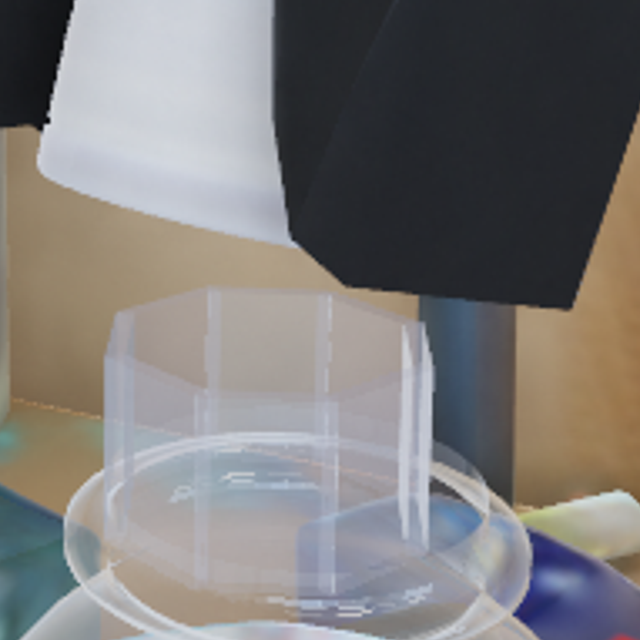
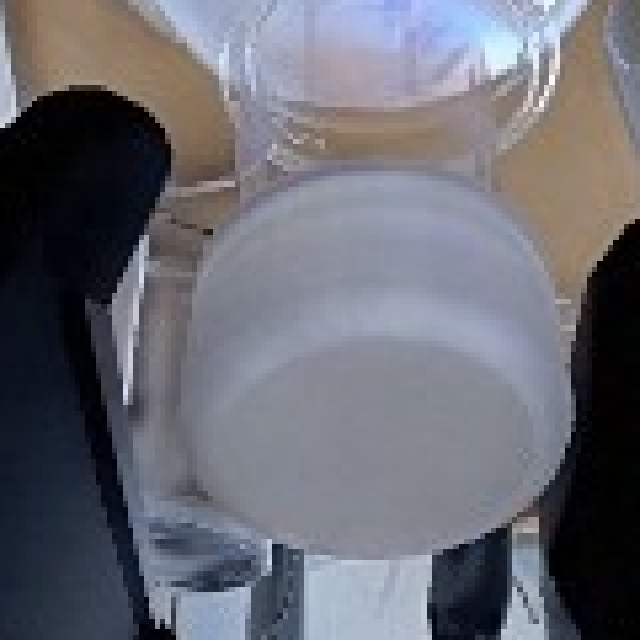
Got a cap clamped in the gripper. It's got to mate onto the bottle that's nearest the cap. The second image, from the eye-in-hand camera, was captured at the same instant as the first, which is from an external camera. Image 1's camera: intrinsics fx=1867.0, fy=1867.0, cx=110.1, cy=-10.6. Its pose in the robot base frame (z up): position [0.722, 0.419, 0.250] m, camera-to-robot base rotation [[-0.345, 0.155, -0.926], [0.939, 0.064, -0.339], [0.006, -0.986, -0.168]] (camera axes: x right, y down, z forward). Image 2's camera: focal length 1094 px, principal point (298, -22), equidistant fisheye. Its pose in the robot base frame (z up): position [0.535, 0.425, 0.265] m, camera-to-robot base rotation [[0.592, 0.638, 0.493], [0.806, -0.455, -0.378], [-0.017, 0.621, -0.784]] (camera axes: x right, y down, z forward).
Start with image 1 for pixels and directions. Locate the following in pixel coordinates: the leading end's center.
(243, 211)

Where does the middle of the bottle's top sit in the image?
(267, 339)

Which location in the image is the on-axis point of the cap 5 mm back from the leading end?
(258, 141)

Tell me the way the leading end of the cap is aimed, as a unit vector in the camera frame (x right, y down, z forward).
[-0.21, 0.98, 0.01]

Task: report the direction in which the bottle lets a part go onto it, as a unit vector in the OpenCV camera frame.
[-0.01, 0.99, 0.17]

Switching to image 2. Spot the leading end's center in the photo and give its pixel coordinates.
(372, 301)

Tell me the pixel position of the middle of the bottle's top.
(369, 192)

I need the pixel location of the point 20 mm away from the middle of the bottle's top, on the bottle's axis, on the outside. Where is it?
(376, 389)

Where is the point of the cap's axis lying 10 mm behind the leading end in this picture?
(374, 384)

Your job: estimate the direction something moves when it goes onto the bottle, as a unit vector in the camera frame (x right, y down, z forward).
[0.02, -0.62, 0.78]

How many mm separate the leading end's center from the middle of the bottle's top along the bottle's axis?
9.9 mm

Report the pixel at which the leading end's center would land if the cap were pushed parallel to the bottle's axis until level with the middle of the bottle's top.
(369, 210)

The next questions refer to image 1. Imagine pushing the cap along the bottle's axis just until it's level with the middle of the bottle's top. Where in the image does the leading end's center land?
(240, 346)

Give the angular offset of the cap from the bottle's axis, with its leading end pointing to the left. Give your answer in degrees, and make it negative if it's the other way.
10.7

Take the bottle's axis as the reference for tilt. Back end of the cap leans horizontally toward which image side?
Right

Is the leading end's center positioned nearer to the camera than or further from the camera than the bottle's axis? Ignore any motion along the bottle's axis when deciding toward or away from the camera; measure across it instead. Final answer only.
Nearer

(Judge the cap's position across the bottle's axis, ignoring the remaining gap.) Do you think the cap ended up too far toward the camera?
Yes

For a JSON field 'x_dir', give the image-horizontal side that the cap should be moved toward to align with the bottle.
right

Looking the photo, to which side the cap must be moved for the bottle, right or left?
Right

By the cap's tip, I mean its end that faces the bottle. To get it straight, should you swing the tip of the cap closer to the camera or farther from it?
farther

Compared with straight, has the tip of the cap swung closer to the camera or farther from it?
closer

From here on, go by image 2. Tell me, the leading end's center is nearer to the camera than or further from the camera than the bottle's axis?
Further

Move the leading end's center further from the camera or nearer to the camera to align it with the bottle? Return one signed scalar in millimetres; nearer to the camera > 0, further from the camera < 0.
2.5
